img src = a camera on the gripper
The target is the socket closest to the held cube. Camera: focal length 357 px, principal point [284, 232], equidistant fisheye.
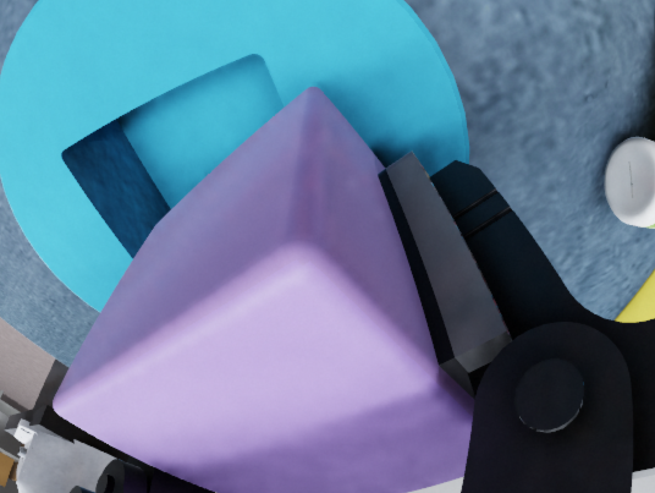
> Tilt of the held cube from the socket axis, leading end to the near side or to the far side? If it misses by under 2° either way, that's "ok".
far side

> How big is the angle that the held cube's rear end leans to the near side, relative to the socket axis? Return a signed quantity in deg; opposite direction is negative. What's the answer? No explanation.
3

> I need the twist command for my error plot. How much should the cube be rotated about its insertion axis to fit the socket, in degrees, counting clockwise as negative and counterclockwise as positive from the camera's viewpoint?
-21°

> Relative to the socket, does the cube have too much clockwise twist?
No.

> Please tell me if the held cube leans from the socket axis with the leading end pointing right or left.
right

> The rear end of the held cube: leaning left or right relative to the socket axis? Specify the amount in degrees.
left, 3°
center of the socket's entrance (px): [201, 210]
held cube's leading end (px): [303, 241]
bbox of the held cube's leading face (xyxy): [155, 81, 449, 340]
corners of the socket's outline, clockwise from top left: [58, 153], [260, 50], [346, 267], [172, 307]
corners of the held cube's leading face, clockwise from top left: [155, 224], [314, 81], [449, 257], [295, 340]
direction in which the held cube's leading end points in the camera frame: [0.09, -0.56, 0.82]
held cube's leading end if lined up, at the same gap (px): [196, 221]
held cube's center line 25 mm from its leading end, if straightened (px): [302, 329]
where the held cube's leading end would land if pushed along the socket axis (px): [304, 229]
